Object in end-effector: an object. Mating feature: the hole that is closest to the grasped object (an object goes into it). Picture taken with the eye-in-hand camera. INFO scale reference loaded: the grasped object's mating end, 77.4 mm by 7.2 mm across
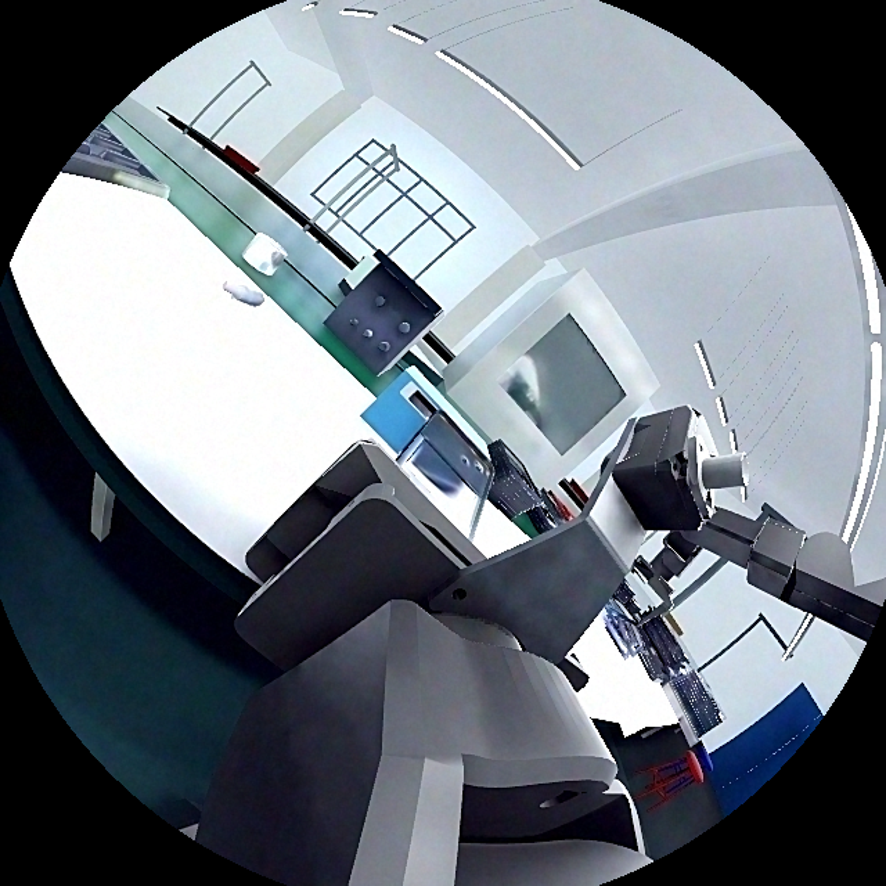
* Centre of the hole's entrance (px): (443, 426)
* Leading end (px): (466, 439)
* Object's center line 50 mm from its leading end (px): (451, 468)
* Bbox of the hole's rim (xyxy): [407, 389, 477, 461]
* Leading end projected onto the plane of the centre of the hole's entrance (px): (465, 436)

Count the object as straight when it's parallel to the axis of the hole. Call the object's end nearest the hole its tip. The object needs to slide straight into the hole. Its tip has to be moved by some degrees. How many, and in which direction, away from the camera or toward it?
10 degrees, away from the camera.

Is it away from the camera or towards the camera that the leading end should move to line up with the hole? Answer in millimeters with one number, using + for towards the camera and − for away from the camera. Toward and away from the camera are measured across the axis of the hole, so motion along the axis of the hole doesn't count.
9.3

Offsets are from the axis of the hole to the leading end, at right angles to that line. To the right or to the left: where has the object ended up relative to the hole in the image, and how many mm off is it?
To the right, 21.1 mm

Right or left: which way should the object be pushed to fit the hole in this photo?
It should be pushed to the left.
